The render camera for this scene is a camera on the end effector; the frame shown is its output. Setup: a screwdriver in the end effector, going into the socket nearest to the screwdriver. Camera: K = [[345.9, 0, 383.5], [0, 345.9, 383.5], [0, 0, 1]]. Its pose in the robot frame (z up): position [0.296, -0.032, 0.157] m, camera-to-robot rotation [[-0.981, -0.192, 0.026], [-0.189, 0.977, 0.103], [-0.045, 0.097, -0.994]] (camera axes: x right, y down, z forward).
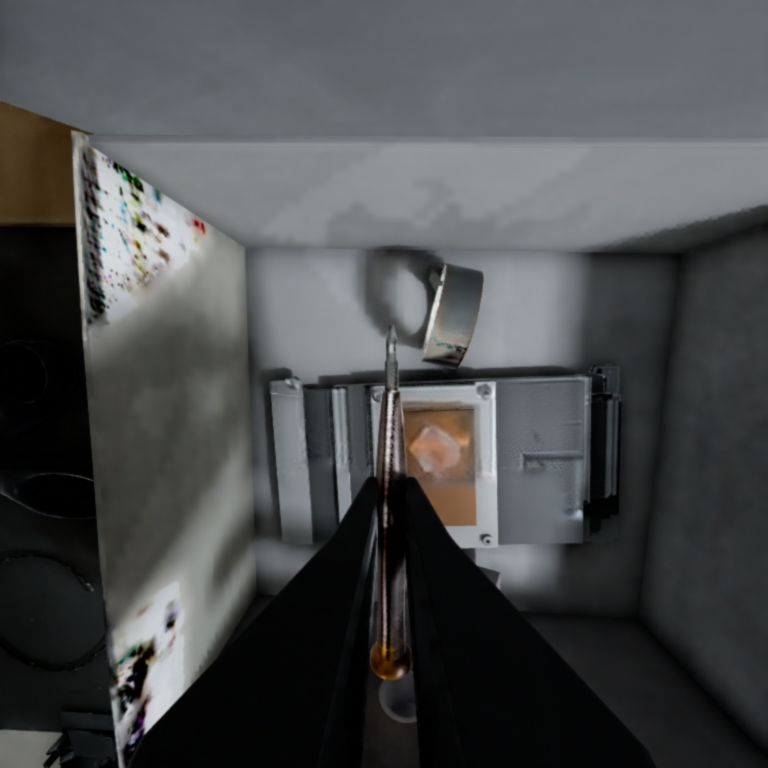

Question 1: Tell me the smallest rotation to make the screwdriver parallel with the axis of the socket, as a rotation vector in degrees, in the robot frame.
[0, 0, 0]
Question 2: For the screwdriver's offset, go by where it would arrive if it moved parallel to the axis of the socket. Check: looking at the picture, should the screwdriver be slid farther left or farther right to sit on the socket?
Farther right
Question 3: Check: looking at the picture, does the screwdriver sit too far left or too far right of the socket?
Too far left
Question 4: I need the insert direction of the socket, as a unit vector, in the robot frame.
[-0.19, 0.98, 0.00]
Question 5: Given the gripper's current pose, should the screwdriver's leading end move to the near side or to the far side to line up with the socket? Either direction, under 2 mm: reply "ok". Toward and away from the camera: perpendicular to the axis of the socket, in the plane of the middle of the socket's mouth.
Far side
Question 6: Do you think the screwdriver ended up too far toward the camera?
Yes
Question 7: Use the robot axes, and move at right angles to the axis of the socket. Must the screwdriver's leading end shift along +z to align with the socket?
No
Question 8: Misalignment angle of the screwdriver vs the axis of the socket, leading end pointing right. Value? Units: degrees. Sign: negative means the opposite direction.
0
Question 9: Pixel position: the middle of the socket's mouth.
[405, 694]
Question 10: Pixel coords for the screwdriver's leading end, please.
[391, 664]
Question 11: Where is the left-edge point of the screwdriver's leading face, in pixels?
[369, 663]
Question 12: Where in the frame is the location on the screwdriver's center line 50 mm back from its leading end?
[391, 514]
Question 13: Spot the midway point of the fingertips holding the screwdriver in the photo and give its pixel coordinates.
[391, 491]
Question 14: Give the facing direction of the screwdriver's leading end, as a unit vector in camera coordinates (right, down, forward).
[0.00, 1.00, 0.10]
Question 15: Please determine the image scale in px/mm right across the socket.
3.0
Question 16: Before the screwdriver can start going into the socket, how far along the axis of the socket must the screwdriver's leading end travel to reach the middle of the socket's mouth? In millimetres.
15.2 mm
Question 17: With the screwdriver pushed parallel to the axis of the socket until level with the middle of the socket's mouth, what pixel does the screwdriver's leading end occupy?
[391, 706]
